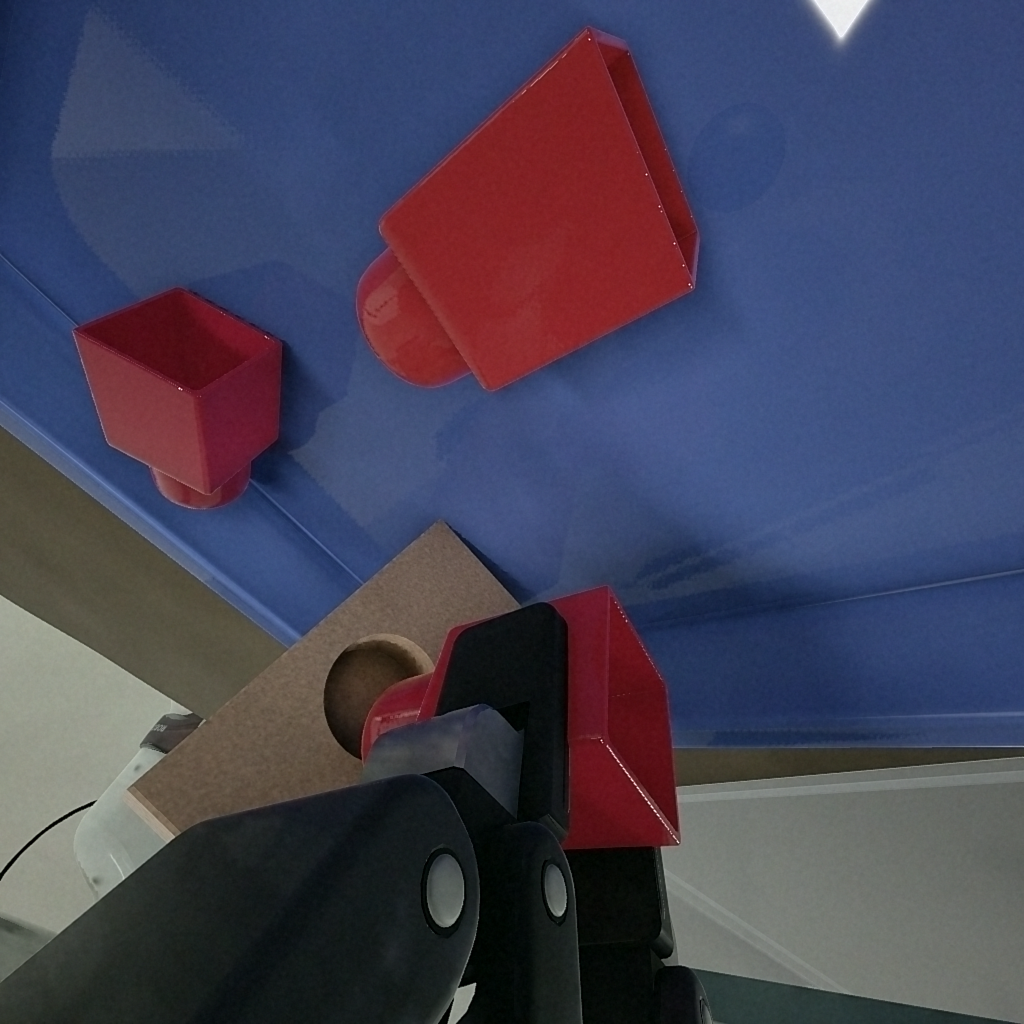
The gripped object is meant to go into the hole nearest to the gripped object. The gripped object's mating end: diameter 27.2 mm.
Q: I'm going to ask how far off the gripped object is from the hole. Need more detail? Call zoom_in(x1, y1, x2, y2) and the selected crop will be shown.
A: zoom_in(120, 494, 650, 1024)
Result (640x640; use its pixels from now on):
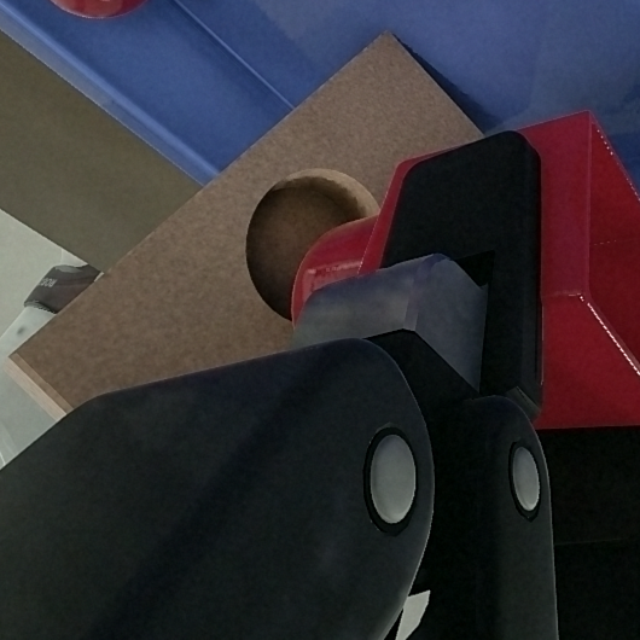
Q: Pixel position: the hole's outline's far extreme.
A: (384, 218)
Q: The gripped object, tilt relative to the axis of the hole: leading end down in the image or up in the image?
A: up
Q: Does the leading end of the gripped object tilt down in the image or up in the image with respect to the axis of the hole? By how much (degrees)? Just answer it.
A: up, 9 deg
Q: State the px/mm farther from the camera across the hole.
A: 4.6
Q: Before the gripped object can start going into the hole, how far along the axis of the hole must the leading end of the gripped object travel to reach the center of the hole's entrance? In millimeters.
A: 12.0 mm
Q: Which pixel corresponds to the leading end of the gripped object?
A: (333, 303)
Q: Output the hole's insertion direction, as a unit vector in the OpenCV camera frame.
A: [-0.58, 0.46, 0.67]
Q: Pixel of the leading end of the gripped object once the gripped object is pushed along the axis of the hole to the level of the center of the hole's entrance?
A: (308, 311)
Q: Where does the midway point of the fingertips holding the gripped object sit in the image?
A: (523, 226)
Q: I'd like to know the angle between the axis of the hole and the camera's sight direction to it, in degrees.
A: 25 deg
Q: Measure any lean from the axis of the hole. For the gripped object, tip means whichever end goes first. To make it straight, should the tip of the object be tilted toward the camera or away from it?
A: The tip should be tilted 22° away from the camera.
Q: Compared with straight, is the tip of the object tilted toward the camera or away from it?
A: The tip is tilted 22° toward the camera.
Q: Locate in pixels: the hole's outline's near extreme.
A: (248, 270)
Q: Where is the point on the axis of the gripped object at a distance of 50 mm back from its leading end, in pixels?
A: (586, 262)
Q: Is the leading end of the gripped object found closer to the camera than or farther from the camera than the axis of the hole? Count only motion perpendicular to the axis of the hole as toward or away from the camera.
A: closer
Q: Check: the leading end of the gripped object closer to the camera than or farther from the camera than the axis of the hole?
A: closer
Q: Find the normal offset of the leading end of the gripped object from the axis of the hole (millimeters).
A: 13.4 mm
